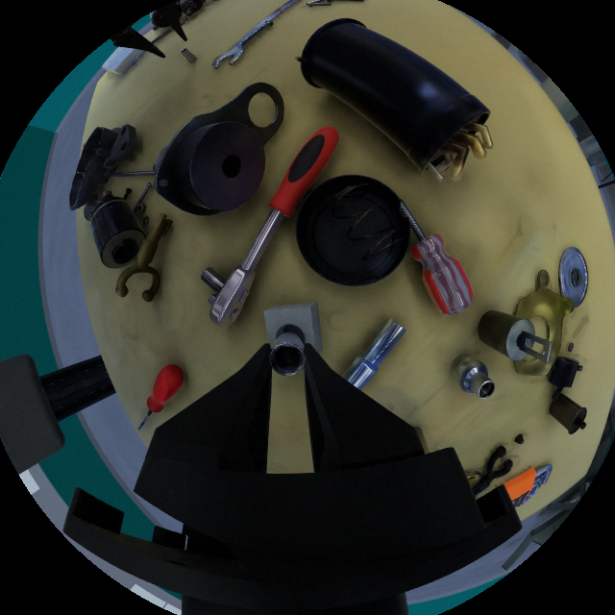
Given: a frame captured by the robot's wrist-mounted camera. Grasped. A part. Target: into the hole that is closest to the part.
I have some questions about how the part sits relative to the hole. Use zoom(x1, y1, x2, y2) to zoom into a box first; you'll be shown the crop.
zoom(230, 290, 330, 390)
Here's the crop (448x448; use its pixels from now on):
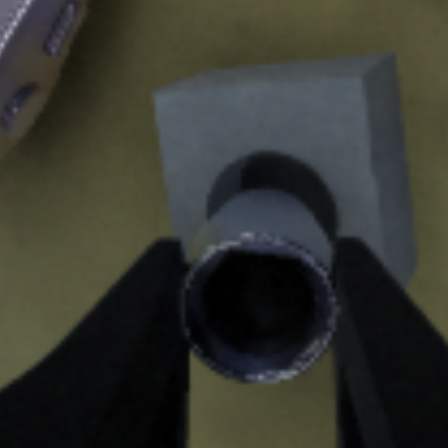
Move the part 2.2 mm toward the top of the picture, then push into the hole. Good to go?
No. Tilt the part's tail end 14.8 degrees to the left, pivoting on its leading end. Then make that move, and guide it straight in.
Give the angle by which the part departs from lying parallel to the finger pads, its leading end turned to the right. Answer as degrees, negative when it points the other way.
1.0
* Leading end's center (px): (264, 241)
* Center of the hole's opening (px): (271, 219)
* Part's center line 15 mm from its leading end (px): (260, 280)
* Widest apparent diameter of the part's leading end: 110 px
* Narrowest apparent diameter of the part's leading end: 104 px
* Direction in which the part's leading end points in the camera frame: [-0.05, -0.15, 0.99]
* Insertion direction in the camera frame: [0.21, -0.13, 0.97]
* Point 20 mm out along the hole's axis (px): (221, 265)
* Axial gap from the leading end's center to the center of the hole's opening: 2.9 mm
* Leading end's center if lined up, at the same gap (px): (264, 225)
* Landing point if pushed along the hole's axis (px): (271, 235)
